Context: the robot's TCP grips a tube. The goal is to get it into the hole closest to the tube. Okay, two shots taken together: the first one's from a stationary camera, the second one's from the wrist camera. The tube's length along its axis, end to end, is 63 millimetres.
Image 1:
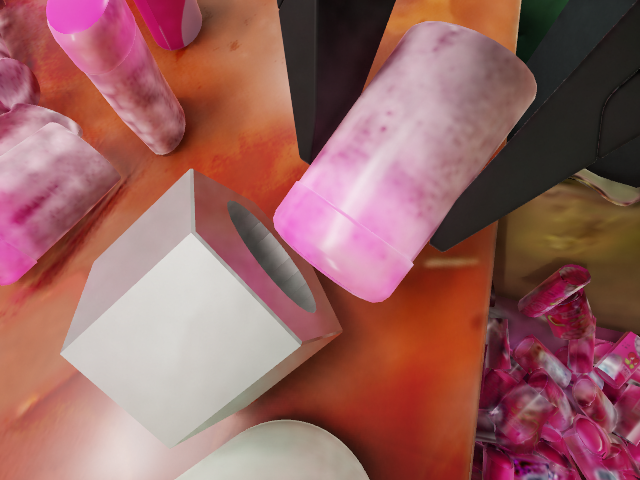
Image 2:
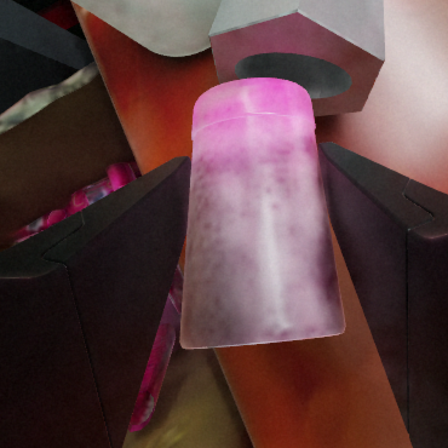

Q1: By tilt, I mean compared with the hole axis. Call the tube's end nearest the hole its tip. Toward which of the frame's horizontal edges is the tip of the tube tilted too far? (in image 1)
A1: Toward the bottom edge
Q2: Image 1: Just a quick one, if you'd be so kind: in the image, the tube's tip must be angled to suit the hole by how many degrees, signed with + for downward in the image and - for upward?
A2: -14°
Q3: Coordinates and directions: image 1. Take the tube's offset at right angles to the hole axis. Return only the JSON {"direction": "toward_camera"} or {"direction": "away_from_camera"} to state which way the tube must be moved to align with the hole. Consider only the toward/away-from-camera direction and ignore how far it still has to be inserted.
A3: {"direction": "away_from_camera"}
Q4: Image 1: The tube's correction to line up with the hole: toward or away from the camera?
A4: Away
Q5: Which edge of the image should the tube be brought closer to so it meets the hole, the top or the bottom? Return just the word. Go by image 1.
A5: top
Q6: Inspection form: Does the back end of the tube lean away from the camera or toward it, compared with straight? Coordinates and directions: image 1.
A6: The back end leans 4° away from the camera.
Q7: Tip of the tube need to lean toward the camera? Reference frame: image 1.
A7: No
